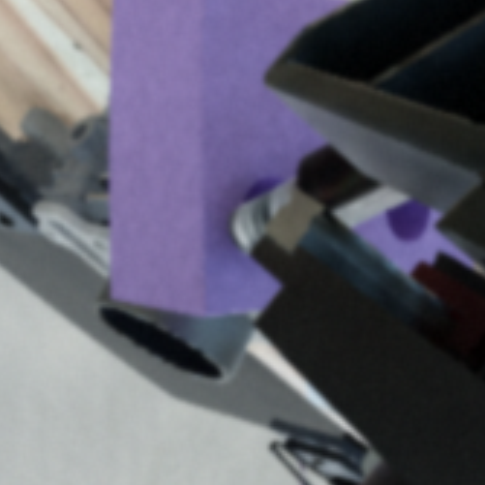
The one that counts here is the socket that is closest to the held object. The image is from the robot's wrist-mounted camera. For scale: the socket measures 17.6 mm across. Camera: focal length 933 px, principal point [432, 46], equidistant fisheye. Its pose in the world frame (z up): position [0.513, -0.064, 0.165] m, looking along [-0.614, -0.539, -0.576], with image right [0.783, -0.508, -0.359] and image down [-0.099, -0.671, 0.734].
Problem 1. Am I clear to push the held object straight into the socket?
Not yet. Tilt the held object's tail end 22 degrees toward the bottom of the picture and 5 degrees nearer to the camera, pivoting on its leading end. Shift the held object 3.9 mm toward the top of the picture and 9.7 mm further from the camera. Then slide it straight in.
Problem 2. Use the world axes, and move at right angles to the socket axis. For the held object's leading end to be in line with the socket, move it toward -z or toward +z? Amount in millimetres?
-z, 8.5 mm
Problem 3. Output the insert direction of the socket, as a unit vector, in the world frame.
[-1.00, 0.00, 0.00]
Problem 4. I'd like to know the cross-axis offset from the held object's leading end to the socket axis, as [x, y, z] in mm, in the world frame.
[0.0, -6.1, -8.5]
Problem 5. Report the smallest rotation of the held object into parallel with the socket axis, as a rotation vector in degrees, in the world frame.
[0, -21, -8]
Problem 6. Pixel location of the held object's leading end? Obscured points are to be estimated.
[246, 231]
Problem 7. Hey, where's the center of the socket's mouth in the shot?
[272, 215]
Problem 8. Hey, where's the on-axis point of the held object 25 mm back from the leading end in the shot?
[331, 189]
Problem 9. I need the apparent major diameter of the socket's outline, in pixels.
79 px
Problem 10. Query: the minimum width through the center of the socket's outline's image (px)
59 px
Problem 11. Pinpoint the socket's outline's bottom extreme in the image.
[271, 255]
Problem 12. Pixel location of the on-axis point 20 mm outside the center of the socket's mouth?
[336, 217]
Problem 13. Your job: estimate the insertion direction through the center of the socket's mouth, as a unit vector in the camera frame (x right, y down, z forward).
[-0.78, 0.10, 0.61]
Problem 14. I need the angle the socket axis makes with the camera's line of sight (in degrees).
42 degrees
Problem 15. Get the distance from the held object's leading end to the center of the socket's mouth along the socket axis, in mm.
2.8 mm
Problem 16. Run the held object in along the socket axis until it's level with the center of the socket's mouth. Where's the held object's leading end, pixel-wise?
[238, 231]
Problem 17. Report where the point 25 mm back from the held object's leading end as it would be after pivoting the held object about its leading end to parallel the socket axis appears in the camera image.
[329, 236]
